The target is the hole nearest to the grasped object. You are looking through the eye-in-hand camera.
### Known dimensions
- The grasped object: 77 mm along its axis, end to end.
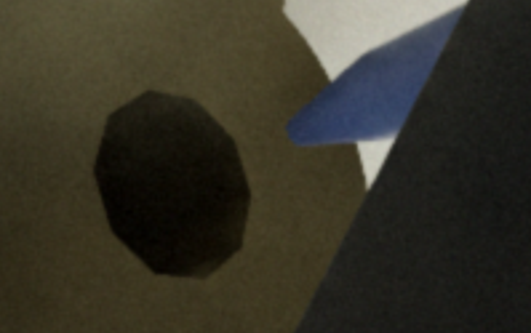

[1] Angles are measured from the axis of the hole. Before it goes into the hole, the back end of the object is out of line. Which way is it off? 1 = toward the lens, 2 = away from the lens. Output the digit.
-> 2
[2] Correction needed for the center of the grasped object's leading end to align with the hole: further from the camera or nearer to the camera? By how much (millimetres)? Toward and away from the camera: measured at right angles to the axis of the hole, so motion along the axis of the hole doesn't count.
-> 6 mm nearer
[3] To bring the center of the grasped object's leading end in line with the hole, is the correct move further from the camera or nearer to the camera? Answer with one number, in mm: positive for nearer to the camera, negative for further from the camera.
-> 6
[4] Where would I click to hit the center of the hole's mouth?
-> (176, 183)
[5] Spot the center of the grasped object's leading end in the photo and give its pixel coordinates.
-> (297, 131)
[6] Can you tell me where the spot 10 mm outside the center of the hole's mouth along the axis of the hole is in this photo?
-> (286, 135)
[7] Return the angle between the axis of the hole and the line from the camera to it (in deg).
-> 44
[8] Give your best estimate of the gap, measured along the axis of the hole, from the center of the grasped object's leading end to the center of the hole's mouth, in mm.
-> 5
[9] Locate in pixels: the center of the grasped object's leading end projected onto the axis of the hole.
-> (235, 157)
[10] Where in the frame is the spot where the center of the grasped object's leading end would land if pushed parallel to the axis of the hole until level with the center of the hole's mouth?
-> (239, 156)
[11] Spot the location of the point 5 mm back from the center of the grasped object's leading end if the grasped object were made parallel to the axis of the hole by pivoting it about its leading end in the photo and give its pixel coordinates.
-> (352, 107)
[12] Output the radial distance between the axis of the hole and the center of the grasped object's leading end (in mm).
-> 6
